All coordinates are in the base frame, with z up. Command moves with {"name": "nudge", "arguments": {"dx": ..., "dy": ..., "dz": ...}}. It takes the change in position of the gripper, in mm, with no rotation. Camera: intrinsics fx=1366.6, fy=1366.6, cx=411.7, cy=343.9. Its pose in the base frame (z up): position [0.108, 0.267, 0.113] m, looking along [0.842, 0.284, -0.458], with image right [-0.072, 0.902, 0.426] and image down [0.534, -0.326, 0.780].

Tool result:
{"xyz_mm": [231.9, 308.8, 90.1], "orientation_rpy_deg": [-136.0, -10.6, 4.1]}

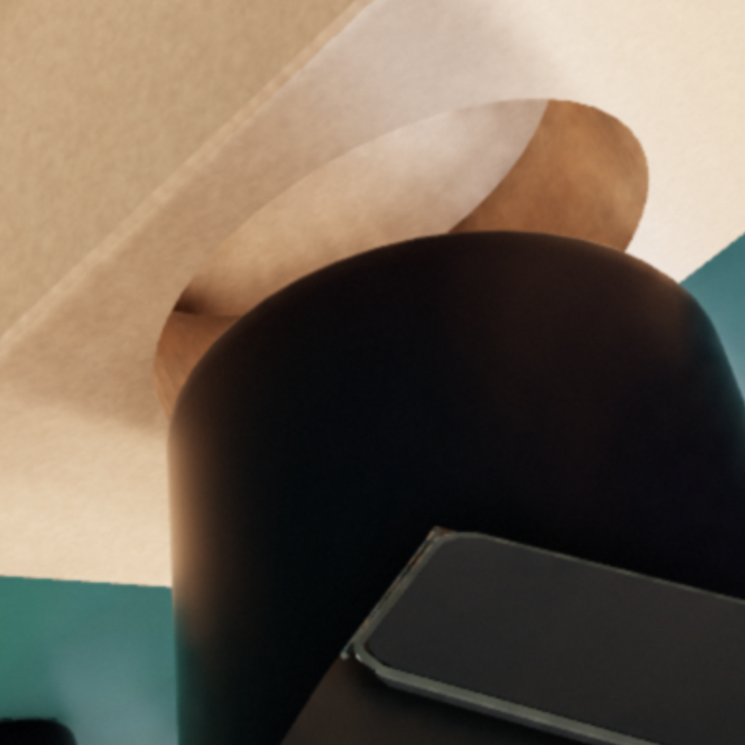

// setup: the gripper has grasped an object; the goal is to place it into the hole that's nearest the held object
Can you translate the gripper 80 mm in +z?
{"name": "nudge", "arguments": {"dx": 0.0, "dy": 0.0, "dz": 80.0}}
